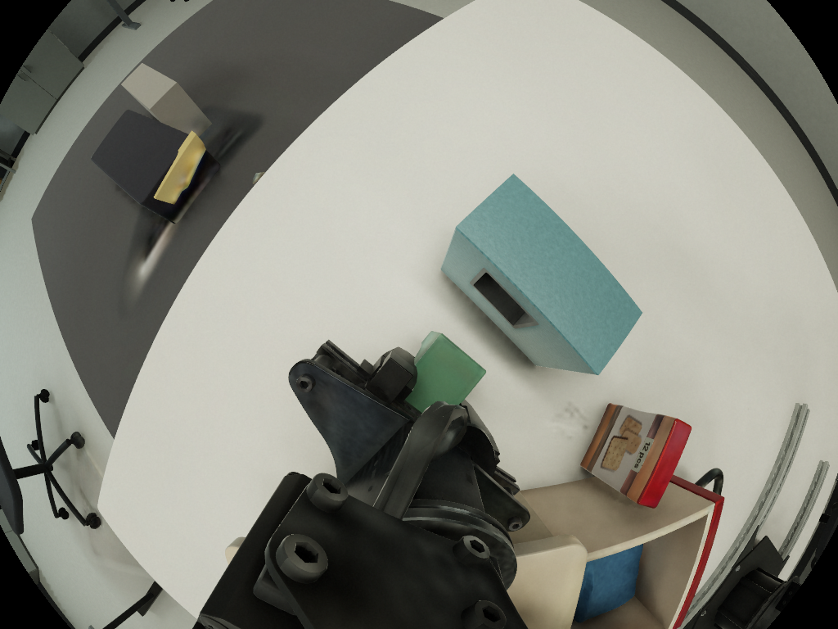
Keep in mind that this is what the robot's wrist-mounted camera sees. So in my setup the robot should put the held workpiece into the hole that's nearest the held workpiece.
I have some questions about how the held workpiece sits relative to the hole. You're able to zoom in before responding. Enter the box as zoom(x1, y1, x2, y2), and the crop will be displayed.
zoom(360, 210, 600, 450)
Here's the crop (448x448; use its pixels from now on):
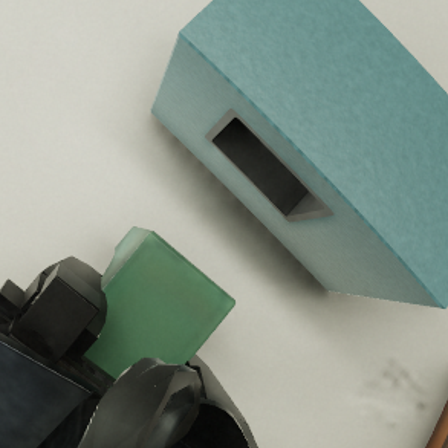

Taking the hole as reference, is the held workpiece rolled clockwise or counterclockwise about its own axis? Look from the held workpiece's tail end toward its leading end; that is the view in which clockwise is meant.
clockwise

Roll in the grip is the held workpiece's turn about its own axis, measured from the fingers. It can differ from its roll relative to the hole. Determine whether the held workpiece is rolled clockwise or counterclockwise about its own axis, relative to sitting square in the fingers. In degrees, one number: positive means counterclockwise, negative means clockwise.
0

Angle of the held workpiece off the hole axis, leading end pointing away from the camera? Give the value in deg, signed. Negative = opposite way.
-1

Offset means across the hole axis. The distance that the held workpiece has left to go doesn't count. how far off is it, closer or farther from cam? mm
farther, 4 mm

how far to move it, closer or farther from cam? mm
closer, 4 mm

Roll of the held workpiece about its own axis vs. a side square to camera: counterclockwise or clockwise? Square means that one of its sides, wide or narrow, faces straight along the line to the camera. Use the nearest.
clockwise
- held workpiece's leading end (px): [182, 260]
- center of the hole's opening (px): [263, 171]
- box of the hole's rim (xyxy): [210, 116, 326, 216]
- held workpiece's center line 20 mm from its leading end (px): [135, 318]
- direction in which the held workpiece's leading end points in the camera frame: [0.64, -0.77, 0.08]
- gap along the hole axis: 33 mm
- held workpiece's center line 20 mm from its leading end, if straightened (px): [130, 313]
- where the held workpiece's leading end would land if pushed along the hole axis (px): [263, 176]
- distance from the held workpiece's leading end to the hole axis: 4 mm
